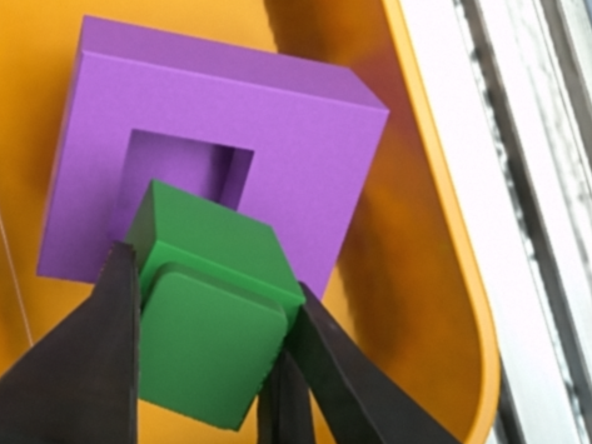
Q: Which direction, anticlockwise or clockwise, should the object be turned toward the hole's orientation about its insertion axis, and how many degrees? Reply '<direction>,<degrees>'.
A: anticlockwise,11
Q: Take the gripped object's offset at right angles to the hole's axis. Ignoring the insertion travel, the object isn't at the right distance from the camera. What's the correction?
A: Bring it closer to the camera.
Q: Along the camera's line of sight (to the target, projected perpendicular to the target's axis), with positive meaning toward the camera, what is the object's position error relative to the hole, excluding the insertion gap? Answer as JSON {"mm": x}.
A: {"mm": -2.8}
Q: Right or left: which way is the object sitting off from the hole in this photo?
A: left
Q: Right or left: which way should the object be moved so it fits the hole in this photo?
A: right
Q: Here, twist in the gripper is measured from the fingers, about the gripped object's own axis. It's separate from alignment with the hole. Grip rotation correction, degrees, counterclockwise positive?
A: +9°
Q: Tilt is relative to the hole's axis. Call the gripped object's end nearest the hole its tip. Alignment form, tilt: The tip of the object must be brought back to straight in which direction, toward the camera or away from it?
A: The tip must be brought back 9° toward the camera.
